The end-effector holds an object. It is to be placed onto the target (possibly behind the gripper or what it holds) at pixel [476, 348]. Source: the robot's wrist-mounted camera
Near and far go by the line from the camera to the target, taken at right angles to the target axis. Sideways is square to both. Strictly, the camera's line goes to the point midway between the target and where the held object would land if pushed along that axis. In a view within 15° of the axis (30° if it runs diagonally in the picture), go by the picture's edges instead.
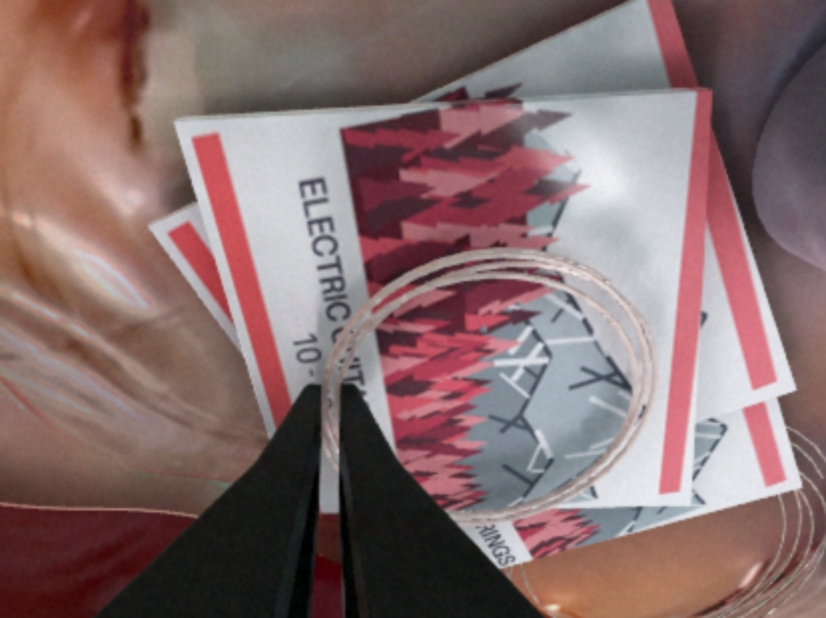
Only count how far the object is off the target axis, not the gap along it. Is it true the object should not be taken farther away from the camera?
Yes
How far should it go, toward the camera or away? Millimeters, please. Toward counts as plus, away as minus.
+8.8 mm
